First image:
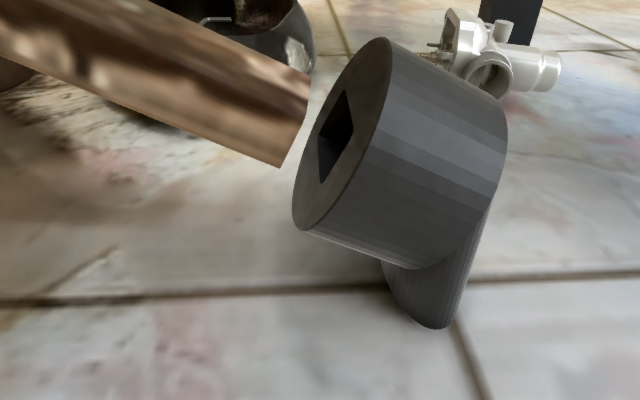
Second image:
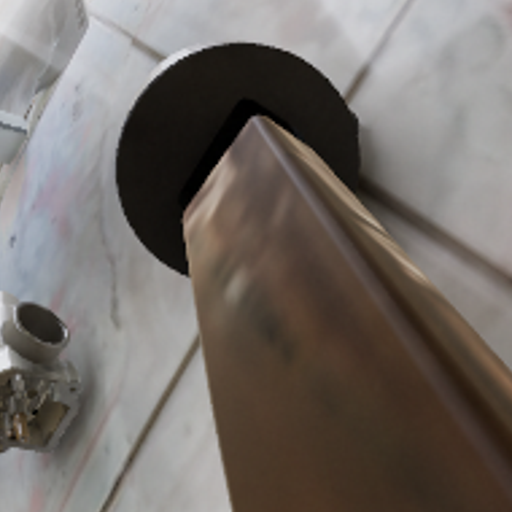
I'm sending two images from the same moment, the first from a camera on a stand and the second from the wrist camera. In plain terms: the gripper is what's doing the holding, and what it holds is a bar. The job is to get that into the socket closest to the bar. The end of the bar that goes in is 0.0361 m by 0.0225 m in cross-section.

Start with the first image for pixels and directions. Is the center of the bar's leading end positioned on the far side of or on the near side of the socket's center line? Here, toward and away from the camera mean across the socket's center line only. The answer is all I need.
far side

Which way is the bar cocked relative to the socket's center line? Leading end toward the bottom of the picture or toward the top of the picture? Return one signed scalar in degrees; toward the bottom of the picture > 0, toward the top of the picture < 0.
0

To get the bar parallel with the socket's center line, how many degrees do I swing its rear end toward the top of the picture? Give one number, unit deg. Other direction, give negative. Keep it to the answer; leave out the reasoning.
0

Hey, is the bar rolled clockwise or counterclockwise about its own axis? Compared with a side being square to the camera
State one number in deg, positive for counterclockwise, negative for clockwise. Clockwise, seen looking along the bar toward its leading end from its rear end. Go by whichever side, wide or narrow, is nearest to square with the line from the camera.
-26

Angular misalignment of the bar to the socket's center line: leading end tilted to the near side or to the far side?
near side

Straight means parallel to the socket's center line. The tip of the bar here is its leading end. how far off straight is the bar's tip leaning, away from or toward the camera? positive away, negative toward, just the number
-4°
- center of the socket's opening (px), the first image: [333, 134]
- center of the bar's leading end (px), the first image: [296, 120]
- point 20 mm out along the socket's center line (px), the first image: [281, 111]
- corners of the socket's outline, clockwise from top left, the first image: [344, 86], [354, 132], [320, 188], [316, 135]
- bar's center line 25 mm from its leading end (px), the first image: [228, 89]
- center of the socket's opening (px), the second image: [241, 169]
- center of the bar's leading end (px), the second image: [249, 188]
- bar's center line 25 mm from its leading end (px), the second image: [263, 222]
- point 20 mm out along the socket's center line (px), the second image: [251, 186]
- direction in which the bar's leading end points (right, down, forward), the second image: [-0.34, -0.37, 0.87]
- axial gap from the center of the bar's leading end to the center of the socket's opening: 14 mm
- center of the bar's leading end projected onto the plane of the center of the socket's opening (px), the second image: [242, 177]
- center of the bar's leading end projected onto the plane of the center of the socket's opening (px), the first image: [330, 135]
